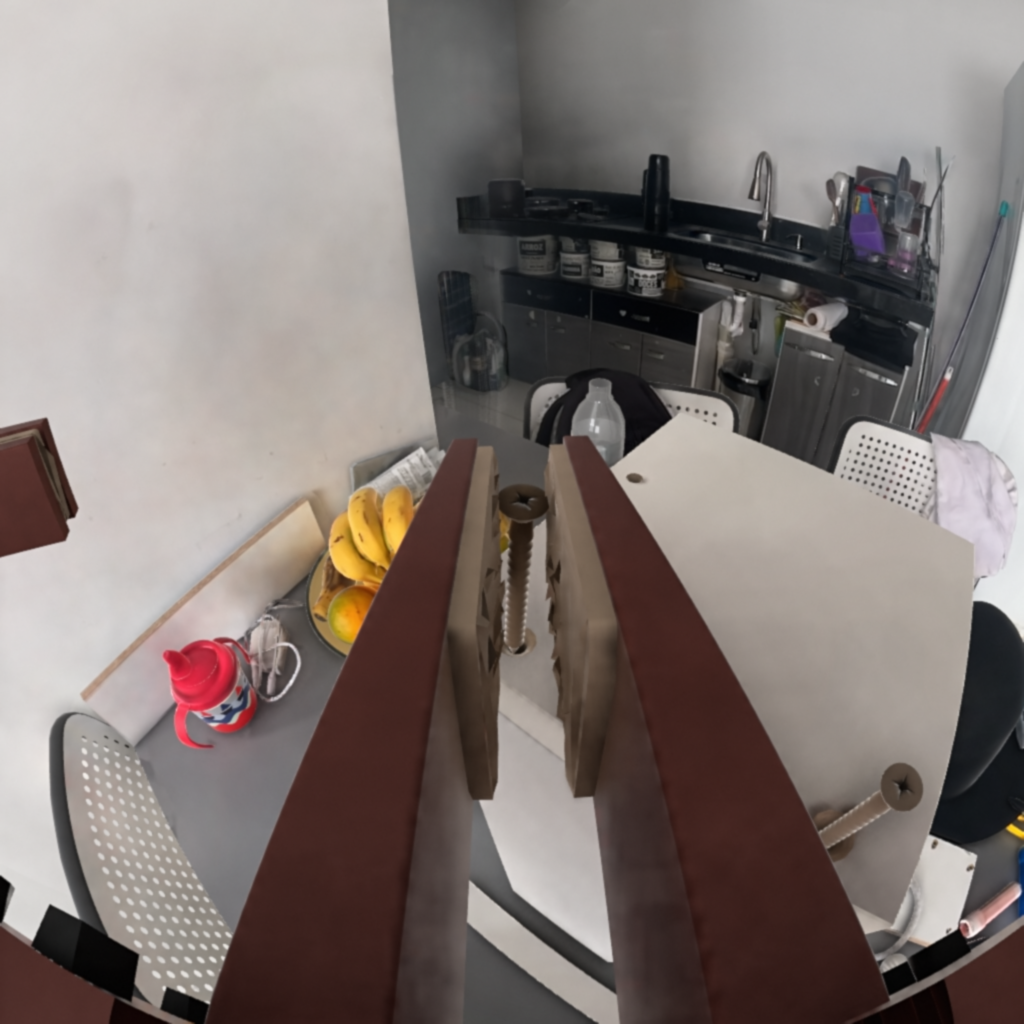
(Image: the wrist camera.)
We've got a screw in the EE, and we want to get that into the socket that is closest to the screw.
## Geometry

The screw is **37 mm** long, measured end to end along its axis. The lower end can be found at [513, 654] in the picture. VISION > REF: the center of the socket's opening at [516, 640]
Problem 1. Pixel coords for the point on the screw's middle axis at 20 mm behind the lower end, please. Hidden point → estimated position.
[517, 583]
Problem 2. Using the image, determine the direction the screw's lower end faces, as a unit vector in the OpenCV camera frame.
[-0.04, 0.77, 0.64]
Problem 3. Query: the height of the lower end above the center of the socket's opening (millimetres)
2.8
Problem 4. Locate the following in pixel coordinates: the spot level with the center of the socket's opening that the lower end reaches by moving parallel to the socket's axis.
[513, 663]
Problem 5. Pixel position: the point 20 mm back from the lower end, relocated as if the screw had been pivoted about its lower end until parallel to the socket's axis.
[506, 582]
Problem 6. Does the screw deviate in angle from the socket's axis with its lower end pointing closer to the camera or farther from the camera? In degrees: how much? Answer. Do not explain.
1° farther
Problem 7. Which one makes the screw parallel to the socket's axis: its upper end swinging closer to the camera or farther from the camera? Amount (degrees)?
1° farther
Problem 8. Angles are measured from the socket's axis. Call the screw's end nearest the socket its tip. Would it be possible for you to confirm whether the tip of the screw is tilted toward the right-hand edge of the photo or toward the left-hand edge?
It is tilted toward the left-hand edge.
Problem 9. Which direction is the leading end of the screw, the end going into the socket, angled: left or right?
left
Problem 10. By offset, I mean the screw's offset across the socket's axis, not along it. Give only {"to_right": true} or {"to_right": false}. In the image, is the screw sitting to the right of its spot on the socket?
{"to_right": false}
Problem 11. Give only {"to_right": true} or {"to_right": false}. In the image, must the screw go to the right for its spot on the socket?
{"to_right": true}
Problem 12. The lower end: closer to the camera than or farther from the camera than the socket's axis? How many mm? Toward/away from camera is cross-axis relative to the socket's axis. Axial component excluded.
5.1 mm closer
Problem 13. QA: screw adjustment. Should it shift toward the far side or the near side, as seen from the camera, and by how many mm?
Far side, 5.1 mm
